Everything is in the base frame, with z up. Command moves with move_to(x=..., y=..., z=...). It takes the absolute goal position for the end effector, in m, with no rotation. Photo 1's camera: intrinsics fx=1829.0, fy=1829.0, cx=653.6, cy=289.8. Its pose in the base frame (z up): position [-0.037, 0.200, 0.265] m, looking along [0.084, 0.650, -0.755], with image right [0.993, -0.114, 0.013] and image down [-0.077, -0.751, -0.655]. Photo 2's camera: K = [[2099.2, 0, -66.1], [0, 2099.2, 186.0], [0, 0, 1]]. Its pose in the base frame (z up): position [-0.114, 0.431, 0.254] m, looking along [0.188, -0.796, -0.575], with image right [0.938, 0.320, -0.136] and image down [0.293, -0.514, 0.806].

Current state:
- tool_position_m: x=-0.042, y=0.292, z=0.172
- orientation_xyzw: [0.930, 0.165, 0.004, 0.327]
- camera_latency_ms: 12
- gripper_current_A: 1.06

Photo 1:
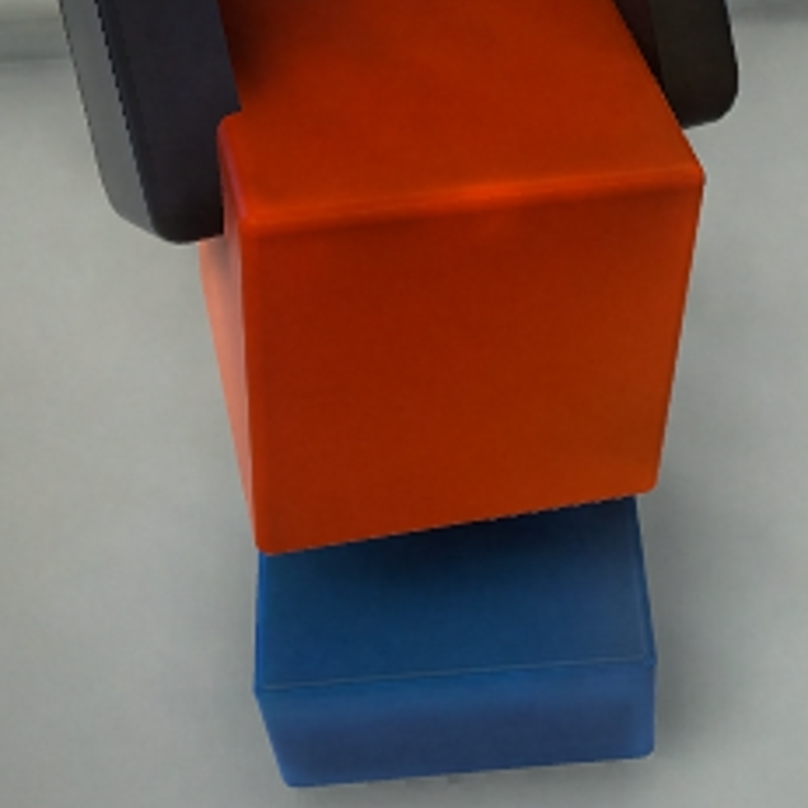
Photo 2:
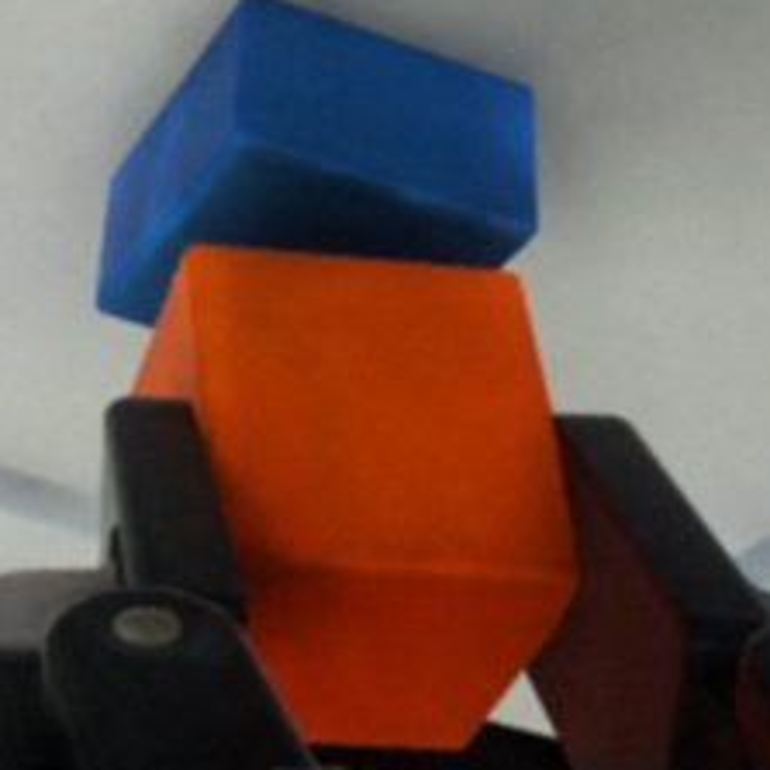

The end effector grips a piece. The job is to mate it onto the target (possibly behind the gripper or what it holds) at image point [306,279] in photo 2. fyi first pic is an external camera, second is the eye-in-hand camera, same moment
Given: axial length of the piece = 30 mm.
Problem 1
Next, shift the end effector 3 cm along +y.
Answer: move_to(x=-0.042, y=0.322, z=0.172)
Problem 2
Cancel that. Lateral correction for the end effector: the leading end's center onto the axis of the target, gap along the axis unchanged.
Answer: move_to(x=-0.041, y=0.289, z=0.172)
